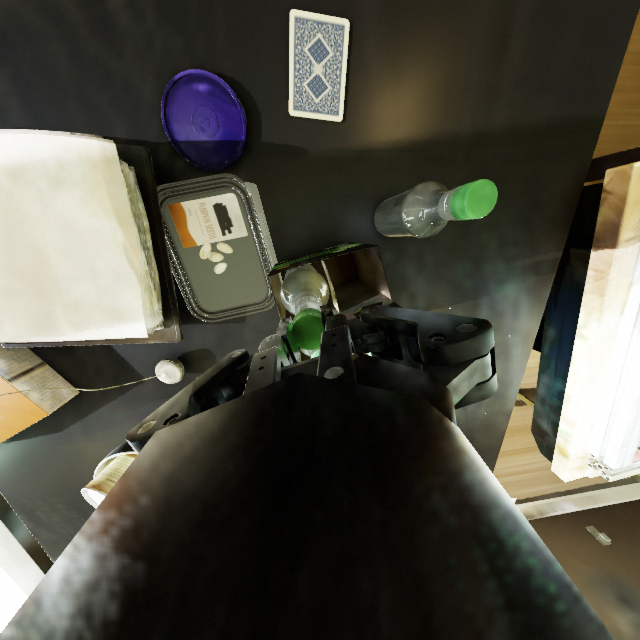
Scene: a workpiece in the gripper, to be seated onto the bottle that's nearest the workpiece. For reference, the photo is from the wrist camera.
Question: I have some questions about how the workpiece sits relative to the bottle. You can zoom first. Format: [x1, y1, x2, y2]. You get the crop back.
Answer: [250, 270, 350, 370]
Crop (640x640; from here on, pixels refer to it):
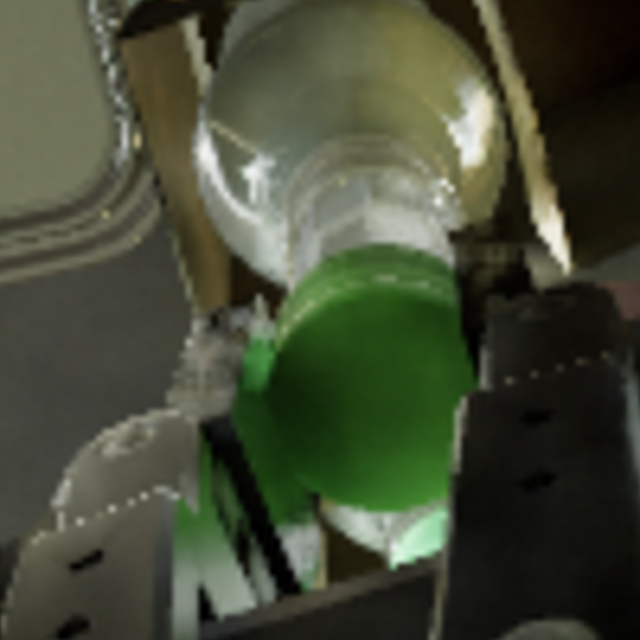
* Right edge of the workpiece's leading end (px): [492, 325]
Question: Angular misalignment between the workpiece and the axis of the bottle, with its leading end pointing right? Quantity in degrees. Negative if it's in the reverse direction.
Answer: 3.3
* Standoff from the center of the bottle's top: 10.3 mm
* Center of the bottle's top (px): [380, 281]
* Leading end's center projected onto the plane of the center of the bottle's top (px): [378, 316]
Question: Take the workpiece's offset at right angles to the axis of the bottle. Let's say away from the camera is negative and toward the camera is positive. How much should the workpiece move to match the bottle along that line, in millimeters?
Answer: +4.2 mm
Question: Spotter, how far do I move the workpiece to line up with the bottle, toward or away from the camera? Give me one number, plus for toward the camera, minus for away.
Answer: +4.2 mm
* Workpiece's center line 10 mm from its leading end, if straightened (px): [390, 379]
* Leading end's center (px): [384, 346]
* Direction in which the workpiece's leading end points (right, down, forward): [-0.06, -0.35, 0.94]
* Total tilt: 3.3 degrees
